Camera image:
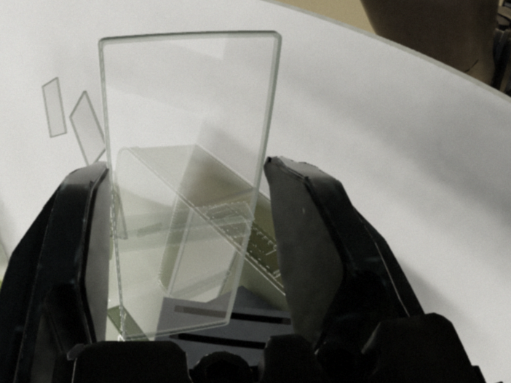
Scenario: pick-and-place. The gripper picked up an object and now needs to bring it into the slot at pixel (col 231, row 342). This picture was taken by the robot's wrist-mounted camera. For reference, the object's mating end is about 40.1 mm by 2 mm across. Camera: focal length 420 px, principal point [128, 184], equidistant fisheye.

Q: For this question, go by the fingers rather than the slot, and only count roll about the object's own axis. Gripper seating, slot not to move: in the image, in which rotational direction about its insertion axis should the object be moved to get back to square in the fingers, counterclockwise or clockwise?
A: Clockwise
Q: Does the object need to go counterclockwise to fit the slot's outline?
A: No
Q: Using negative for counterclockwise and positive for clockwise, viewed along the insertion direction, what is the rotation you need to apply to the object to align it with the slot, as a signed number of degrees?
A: +20.3°
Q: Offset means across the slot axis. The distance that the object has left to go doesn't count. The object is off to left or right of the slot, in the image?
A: Left
